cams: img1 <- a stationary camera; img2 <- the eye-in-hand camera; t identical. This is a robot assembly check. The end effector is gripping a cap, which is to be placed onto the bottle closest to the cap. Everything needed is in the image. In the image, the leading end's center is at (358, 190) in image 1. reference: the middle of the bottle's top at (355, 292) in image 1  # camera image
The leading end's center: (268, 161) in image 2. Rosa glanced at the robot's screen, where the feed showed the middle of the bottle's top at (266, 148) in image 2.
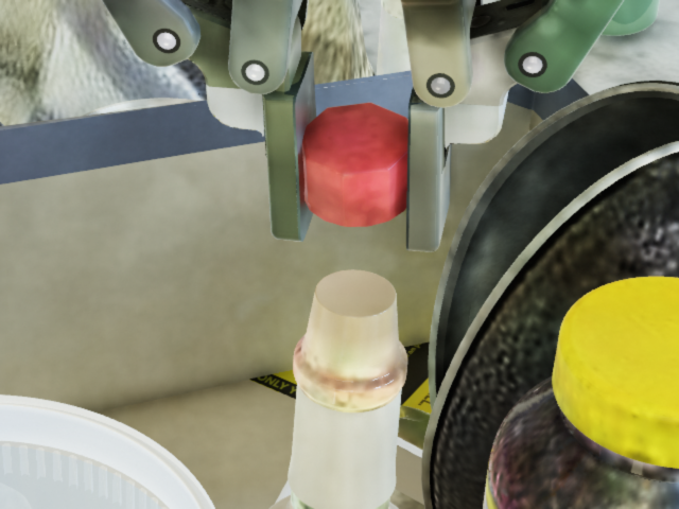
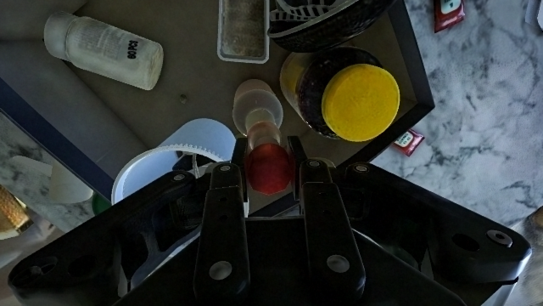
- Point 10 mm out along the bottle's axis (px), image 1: (358, 256)
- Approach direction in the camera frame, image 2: [-0.11, -0.39, 0.91]
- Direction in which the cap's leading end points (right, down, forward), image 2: [-0.05, -0.51, 0.86]

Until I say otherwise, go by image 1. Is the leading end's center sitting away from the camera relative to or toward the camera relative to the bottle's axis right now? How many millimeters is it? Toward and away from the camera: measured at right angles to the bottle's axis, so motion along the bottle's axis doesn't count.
Away, 2.5 mm
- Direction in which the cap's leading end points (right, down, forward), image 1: [0.03, 0.75, 0.66]
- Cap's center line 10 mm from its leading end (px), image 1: (357, 153)
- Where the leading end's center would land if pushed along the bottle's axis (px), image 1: (352, 286)
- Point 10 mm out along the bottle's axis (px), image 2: (268, 154)
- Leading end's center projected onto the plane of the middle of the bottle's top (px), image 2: (264, 145)

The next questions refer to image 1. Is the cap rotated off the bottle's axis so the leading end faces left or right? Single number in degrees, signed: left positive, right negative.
-4

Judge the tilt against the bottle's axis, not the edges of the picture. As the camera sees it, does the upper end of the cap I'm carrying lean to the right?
No
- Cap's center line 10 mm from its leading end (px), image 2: (269, 171)

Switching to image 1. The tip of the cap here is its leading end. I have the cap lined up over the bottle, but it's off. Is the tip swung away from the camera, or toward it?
Away from the camera.

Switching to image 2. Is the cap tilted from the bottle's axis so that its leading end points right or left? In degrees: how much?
Right, 5°

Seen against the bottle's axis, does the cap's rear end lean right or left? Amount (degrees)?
Left, 5°
